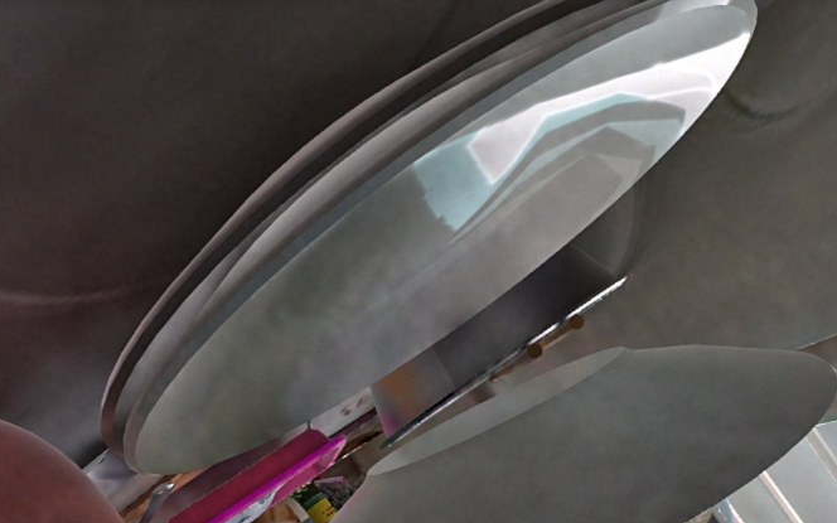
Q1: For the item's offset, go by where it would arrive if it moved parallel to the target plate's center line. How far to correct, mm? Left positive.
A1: -6.2 mm

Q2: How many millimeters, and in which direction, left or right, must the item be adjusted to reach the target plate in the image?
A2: 6.2 mm, right

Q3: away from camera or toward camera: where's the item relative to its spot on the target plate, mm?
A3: away from camera, 32.3 mm

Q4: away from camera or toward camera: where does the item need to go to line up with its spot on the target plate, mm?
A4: toward camera, 32.3 mm

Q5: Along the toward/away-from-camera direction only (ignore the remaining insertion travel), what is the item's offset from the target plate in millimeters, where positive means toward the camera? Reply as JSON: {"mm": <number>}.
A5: {"mm": -32.3}

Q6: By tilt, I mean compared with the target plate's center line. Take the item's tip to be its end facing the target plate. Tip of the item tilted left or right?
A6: Right

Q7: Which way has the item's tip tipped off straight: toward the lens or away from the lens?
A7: Toward the lens, by 3°.

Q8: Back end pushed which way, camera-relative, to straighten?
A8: Toward the camera.
